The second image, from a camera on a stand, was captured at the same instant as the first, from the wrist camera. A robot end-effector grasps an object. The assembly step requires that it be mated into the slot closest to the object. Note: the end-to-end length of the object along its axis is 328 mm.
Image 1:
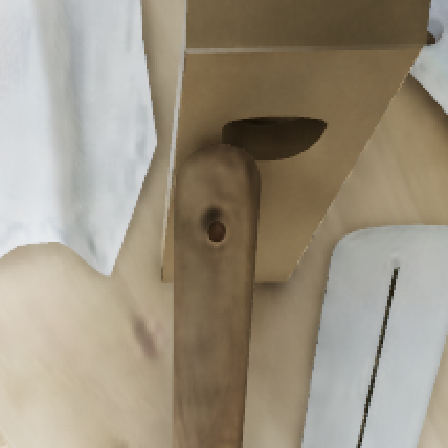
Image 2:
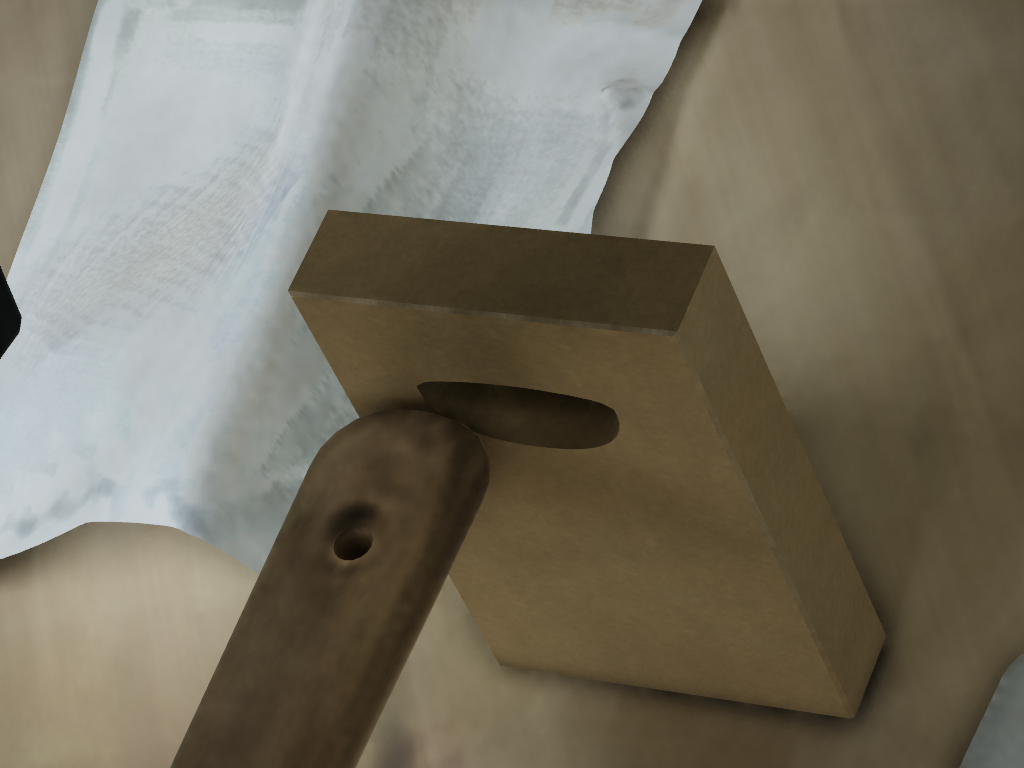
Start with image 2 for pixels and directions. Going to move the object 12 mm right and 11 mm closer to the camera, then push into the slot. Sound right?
Yes. It's already straight, so go ahead.
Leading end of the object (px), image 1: (217, 158)
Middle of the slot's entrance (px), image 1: (270, 139)
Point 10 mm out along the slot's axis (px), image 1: (267, 177)
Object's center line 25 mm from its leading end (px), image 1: (213, 246)
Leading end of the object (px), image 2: (428, 430)
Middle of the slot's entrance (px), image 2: (523, 416)
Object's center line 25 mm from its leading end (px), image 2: (363, 568)
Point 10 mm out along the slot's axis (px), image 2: (498, 472)
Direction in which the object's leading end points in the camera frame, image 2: [0.36, -0.78, 0.52]
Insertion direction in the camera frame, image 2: [0.36, -0.79, 0.51]
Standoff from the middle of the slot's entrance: 2 mm
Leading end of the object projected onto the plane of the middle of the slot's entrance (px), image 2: (433, 418)
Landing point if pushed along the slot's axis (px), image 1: (217, 150)
